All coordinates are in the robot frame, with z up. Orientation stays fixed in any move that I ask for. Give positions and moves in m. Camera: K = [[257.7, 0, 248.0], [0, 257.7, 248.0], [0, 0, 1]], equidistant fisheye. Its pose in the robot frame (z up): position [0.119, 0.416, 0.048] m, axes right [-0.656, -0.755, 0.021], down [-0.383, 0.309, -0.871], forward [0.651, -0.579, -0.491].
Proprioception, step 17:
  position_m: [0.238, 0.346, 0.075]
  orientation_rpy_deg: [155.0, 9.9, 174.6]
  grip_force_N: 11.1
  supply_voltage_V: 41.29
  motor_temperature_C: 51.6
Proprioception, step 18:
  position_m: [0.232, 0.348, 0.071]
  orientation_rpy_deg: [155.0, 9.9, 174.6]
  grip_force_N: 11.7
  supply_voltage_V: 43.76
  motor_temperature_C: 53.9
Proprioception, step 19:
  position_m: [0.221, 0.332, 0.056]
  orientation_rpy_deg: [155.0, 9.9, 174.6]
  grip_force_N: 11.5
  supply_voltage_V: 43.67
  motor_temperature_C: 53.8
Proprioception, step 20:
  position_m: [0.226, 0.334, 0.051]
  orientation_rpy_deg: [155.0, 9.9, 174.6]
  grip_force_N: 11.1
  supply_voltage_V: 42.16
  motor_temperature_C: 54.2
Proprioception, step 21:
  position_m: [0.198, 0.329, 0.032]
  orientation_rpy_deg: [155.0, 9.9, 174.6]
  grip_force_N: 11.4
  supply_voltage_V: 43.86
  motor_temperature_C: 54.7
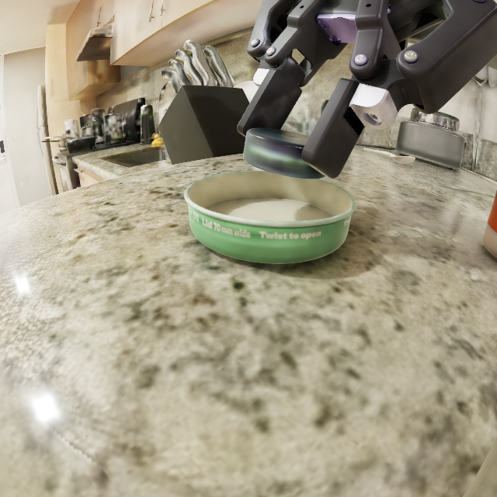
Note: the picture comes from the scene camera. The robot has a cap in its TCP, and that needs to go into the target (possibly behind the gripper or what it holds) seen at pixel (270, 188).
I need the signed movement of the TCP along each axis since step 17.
[-0.040, -0.017, -0.043]
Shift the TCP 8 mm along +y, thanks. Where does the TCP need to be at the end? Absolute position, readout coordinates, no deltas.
[0.198, 0.337, 0.032]
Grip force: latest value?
11.4 N
